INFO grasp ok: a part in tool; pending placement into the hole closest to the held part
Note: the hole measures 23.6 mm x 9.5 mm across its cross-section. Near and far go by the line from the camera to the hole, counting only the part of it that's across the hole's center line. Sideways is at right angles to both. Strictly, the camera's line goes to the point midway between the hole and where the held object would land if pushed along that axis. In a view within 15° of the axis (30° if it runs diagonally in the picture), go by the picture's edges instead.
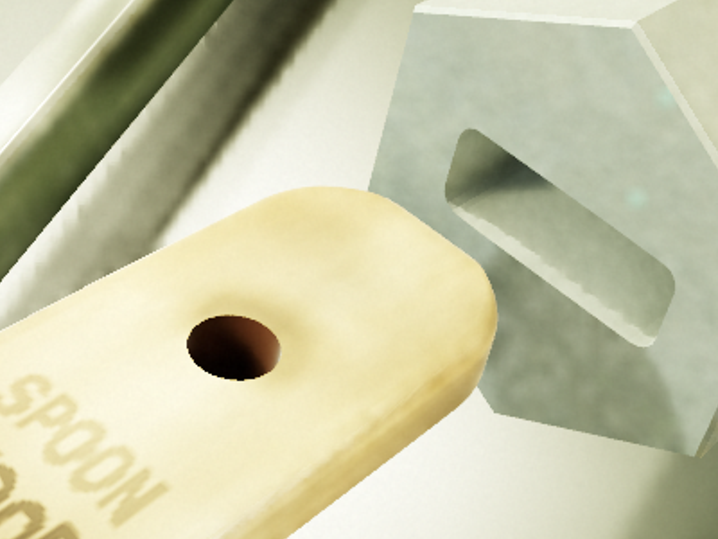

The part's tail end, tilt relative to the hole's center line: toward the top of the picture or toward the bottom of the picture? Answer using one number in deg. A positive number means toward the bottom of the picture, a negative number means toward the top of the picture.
0

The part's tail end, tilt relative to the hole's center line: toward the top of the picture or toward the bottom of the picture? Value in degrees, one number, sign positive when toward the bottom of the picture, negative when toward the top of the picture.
0
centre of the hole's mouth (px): [556, 238]
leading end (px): [431, 257]
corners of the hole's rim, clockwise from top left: [464, 119], [681, 276], [648, 356], [439, 202]
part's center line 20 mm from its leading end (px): [245, 375]
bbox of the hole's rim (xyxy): [439, 119, 681, 356]
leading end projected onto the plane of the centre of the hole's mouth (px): [531, 196]
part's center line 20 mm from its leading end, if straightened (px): [243, 373]
